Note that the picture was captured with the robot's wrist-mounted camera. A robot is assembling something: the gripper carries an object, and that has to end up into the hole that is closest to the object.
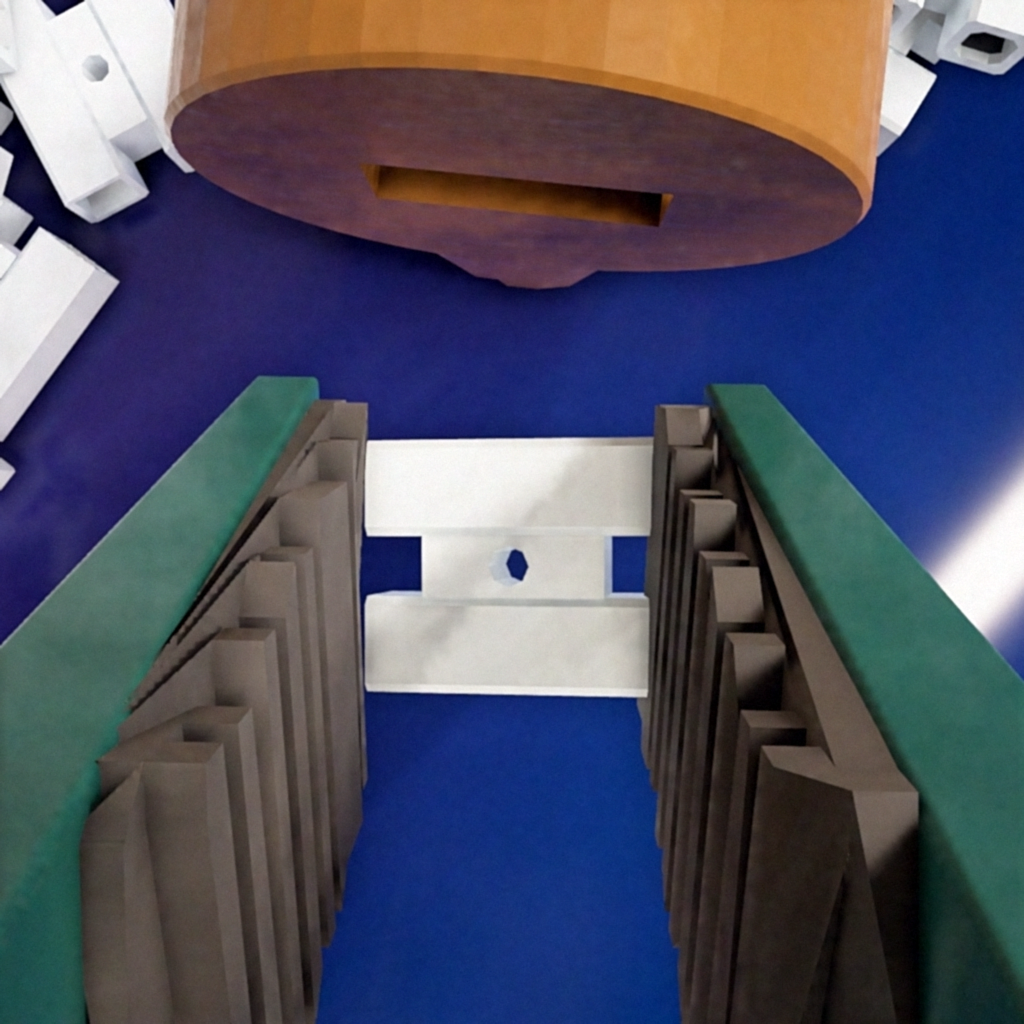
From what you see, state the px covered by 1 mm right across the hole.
14.0
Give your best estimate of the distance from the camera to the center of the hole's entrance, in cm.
8.6 cm
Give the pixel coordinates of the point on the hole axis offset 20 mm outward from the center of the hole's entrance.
[486, 475]
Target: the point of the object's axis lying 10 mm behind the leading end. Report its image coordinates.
[516, 583]
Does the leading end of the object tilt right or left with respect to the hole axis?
left
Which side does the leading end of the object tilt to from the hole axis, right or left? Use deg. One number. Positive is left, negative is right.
6
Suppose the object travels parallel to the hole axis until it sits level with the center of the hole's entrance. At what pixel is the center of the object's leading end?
[542, 198]
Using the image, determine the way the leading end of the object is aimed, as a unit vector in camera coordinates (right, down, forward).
[0.00, -1.00, 0.02]
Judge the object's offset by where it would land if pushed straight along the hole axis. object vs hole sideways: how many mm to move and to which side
2 mm, left
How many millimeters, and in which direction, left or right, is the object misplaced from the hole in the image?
2 mm, right
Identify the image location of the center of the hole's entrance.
[516, 196]
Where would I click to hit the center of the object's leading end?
[516, 442]
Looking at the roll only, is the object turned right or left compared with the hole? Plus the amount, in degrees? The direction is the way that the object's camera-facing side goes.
8° left
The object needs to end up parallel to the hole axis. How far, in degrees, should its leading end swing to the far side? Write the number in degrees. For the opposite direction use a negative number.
-2
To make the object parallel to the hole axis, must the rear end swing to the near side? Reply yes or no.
no
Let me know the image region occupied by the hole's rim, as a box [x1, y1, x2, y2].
[358, 162, 673, 227]
